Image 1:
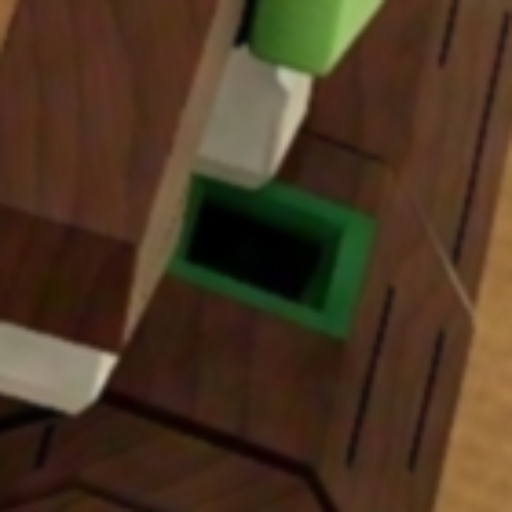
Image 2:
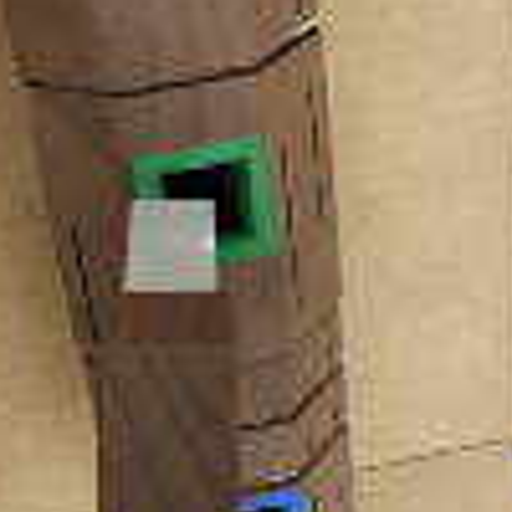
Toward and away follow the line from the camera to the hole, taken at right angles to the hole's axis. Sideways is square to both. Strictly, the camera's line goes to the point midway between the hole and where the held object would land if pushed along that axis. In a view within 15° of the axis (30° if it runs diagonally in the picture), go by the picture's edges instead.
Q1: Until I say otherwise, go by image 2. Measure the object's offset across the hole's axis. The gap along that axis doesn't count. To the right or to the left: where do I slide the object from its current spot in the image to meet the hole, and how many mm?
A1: To the right, 6 mm
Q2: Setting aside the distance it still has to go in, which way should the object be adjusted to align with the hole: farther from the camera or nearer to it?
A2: Farther
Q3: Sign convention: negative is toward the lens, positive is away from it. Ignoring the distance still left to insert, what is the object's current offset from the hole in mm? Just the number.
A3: -3
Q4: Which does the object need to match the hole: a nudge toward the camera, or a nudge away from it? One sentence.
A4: It needs a nudge away from the camera.
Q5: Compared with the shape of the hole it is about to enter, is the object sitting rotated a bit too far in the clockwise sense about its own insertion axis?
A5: Yes
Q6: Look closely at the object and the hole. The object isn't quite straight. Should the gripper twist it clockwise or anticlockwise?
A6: anticlockwise
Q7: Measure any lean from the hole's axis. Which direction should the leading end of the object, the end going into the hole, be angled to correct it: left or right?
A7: left
